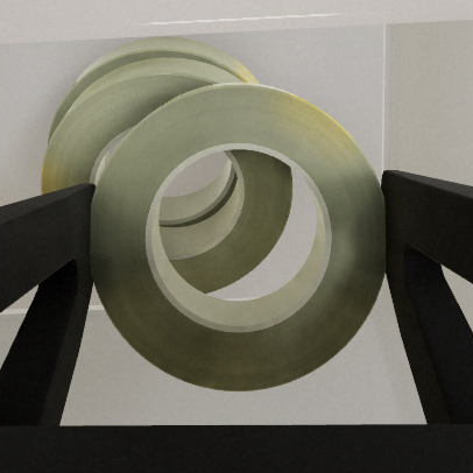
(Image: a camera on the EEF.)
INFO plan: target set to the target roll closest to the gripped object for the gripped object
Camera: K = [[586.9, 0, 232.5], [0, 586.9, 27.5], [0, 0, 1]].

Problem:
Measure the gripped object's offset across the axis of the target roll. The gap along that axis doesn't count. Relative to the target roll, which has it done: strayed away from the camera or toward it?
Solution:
toward
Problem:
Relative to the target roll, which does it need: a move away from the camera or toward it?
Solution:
away
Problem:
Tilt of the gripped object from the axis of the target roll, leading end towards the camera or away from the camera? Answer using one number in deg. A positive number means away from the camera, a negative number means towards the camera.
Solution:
17.3
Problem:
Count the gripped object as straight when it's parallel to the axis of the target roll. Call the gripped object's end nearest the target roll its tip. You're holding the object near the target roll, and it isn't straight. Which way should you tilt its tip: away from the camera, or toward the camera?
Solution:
toward
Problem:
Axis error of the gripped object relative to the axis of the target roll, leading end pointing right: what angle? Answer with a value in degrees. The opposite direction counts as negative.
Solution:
1.5
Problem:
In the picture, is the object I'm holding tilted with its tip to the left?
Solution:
No
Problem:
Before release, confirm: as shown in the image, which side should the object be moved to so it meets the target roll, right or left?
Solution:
Left
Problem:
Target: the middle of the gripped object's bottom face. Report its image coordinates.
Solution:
(237, 220)
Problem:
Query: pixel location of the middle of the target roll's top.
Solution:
(166, 192)
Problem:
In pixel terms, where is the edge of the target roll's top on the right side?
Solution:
(293, 202)
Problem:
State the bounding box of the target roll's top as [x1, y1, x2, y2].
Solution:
[40, 75, 293, 300]
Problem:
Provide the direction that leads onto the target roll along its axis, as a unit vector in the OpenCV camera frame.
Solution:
[-0.01, -0.25, 0.97]
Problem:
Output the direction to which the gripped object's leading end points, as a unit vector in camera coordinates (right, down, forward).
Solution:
[-0.01, 0.05, 1.00]
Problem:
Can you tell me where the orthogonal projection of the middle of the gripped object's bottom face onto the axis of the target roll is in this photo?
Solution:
(161, 221)
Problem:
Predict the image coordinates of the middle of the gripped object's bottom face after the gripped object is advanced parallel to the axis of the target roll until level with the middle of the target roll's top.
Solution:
(236, 191)
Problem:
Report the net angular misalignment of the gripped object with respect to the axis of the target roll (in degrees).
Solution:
17.3°
